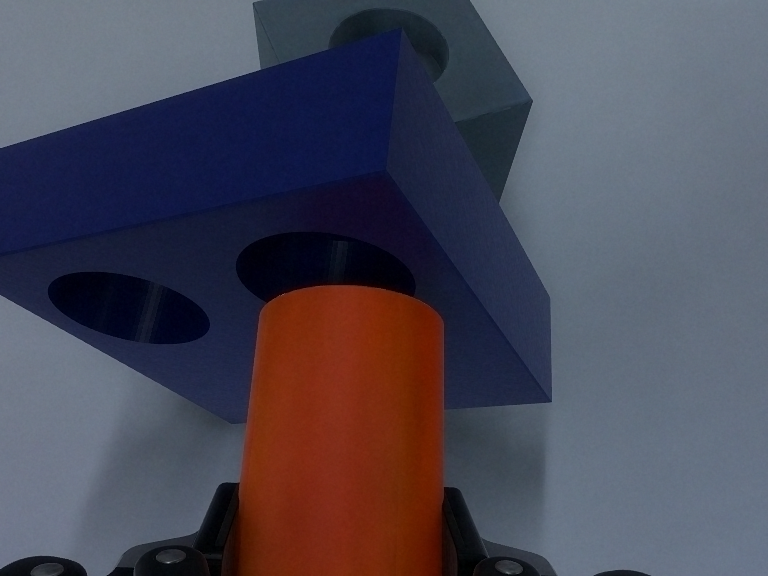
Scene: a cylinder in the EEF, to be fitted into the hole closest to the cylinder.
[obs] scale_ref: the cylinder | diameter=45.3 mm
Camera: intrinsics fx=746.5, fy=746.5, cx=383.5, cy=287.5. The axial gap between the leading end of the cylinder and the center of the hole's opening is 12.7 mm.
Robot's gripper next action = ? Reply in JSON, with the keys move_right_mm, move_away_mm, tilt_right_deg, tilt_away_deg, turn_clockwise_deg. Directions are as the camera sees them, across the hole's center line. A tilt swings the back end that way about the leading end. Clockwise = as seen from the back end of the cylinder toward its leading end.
{"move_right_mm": -8.0, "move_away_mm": 3.1, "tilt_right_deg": -3, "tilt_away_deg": -3, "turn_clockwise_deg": 0}
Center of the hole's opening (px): (325, 281)
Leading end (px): (352, 324)
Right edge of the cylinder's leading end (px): (442, 331)
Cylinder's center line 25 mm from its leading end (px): (346, 423)
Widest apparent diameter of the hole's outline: 181 px
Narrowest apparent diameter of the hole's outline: 86 px
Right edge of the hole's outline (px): (414, 293)
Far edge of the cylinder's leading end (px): (345, 355)
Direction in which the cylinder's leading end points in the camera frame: [0.04, -0.90, 0.43]
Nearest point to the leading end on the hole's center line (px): (319, 325)
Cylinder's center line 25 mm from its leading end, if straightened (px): (340, 421)
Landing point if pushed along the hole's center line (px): (357, 279)
